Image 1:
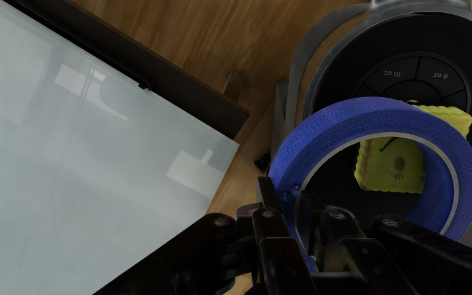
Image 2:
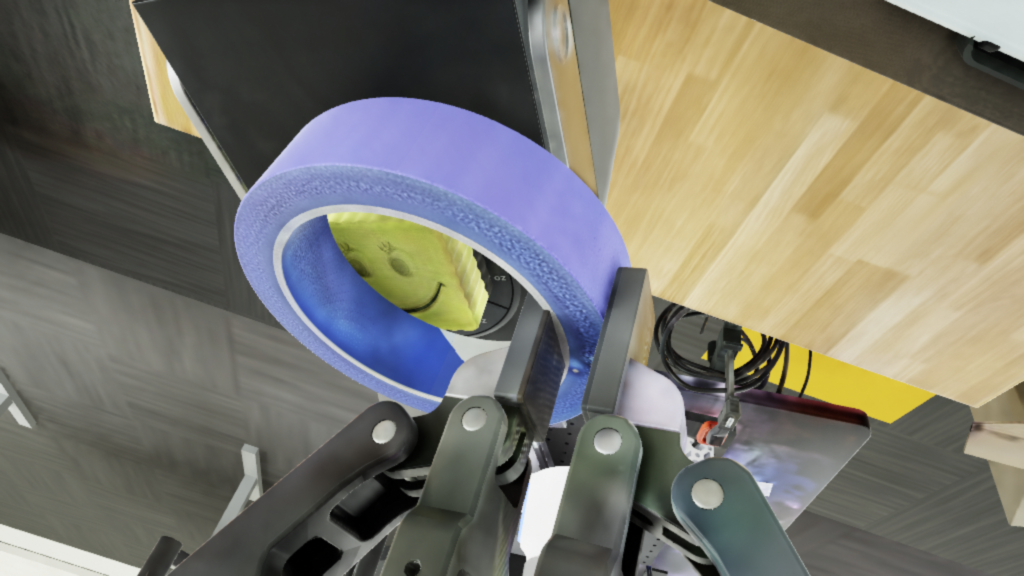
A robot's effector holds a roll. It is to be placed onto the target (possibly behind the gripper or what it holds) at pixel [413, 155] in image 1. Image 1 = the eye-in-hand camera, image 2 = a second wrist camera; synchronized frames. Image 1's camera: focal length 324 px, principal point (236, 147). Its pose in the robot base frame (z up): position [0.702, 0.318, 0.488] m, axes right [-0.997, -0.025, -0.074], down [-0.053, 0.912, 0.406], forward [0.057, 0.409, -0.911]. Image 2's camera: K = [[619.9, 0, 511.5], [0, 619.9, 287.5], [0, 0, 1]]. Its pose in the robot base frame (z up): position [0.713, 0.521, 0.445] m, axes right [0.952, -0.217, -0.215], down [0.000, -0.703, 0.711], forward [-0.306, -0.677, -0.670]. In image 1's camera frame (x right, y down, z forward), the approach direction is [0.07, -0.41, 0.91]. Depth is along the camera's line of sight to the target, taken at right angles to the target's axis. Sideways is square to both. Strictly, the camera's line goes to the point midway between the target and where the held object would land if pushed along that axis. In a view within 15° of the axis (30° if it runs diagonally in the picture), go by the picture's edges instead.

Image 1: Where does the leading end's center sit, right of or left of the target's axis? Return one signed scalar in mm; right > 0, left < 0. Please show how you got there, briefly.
Leading end at (357, 186), target at (413, 155)
Gap along the axis ≈ 8.5 mm
Pushed straight on, it lands at (353, 179)
Its miss has a component of 63.0 px left
Scale that way ≈ 1.84 px/mm
Offset = 63.0 / 1.84 = 34.2 mm
=> -34.2
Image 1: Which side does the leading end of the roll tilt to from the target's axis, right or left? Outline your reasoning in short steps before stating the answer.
Leading end at (357, 186)
20 mm back along its center line: (372, 205)
If it were straight, that would be at (367, 207)
The difference has a component of 4.5 px right
At about 2.03 px/mm, that's 4.5 / 2.03 = 2.2 mm
Its back end leans asin(2.2 / 20) = 6° that way, so its leading end points left
=> Left
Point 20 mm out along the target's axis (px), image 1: (430, 172)
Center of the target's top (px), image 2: (389, 280)
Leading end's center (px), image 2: (451, 257)
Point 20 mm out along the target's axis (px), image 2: (366, 326)
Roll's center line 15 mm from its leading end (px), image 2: (431, 297)
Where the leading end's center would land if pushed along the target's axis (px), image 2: (459, 237)
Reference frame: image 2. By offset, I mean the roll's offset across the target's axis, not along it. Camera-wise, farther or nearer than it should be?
Nearer
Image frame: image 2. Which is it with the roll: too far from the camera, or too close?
Too close to the camera, 31.8 mm.
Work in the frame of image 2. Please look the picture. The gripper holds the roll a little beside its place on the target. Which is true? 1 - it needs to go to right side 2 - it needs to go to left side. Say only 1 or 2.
2
